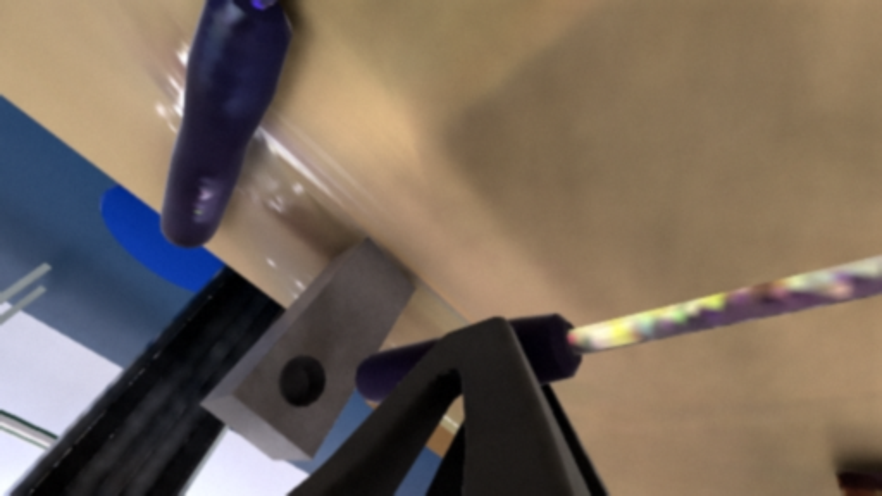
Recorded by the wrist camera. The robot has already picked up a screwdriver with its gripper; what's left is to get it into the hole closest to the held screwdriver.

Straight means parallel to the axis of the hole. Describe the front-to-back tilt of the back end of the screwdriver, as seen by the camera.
Leaning away from the camera
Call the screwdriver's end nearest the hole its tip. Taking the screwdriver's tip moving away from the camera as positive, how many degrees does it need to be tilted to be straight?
6°
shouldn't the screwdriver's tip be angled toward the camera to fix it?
no
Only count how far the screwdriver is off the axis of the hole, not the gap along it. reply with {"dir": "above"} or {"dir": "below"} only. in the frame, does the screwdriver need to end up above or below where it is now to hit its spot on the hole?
{"dir": "above"}
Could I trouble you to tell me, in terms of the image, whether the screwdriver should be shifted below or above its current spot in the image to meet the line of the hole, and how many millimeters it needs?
Above, 4.2 mm
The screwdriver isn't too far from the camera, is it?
Yes, it is.
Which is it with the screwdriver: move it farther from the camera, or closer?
Move it closer to the camera, 2.8 mm.
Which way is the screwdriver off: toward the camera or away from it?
Away from the camera, 2.8 mm.
